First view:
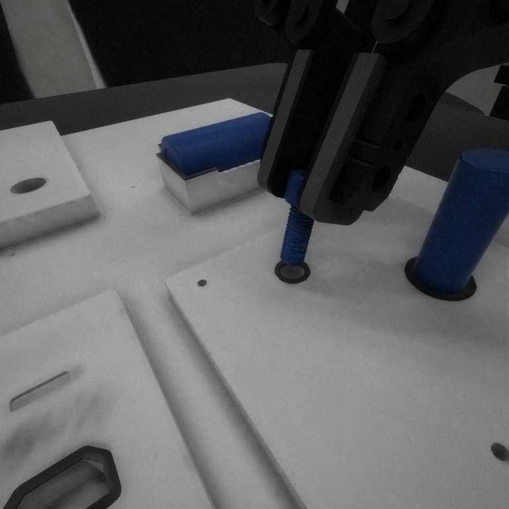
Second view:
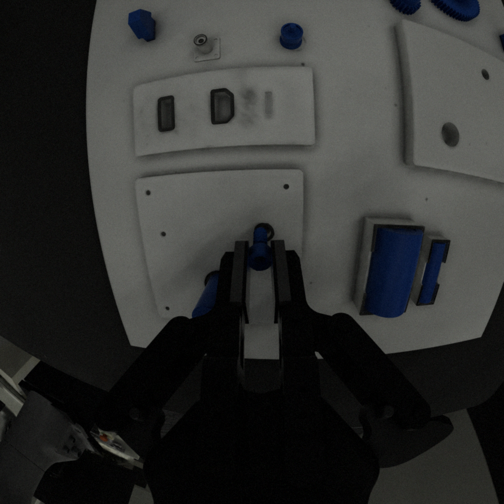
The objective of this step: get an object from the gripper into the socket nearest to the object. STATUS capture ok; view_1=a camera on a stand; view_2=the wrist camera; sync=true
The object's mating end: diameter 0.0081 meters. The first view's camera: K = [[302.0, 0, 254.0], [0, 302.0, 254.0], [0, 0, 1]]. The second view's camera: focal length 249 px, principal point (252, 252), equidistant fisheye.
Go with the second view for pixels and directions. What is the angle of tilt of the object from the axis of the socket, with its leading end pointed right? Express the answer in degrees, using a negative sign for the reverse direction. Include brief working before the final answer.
Leading end at (260, 232)
20 mm back along its center line: (260, 251)
If it were straight, that would be at (258, 243)
The difference has a component of 3.7 px right
At about 1.89 px/mm, that's 3.7 / 1.89 = 2.0 mm
Its back end leans asin(2.0 / 20) = 6° that way, so its leading end points left
Answer: -6
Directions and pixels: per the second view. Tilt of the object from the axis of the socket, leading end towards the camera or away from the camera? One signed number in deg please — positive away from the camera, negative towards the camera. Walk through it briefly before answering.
If it were straight, the object would be seen about 17° from end-on
It's seen about 31° from end-on
Its back end leans 31 - 17 = 14° away from the camera, so its leading end points towards the camera
Answer: -14
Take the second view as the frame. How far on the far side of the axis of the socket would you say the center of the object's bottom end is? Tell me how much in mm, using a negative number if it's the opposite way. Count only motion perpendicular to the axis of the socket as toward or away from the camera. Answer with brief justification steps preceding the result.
The second view: leading end at (260, 232), socket at (263, 232)
The first view: leading end at (291, 259), socket at (292, 270)
Let g be the gap along the axis, d the offset away from the second view's camera, and s the offset to the right in the second view
s ≈ -2.2 mm
In the second view it looks 0.4 mm out along the axis: 0.29 g + 0.96 d + 0.02 s = 0.4
In the first view it looks 3.5 mm out along the axis: 0.72 g + 0.36 d + 0.6 s = 3.5
Solving: g = 7.6 mm, d = -1.8 mm
Answer: -1.8
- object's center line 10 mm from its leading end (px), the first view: (297, 233)
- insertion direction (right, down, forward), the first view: [0.05, 0.75, 0.66]
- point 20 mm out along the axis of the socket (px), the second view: (262, 242)
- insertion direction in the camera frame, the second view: [0.09, -0.36, 0.93]
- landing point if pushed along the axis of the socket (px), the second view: (260, 229)
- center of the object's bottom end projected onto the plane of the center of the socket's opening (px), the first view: (290, 275)
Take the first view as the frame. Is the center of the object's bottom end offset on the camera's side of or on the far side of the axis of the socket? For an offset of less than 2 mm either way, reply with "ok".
camera's side
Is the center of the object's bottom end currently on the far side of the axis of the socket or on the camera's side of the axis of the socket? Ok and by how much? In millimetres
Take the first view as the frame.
2.8 mm to the camera's side
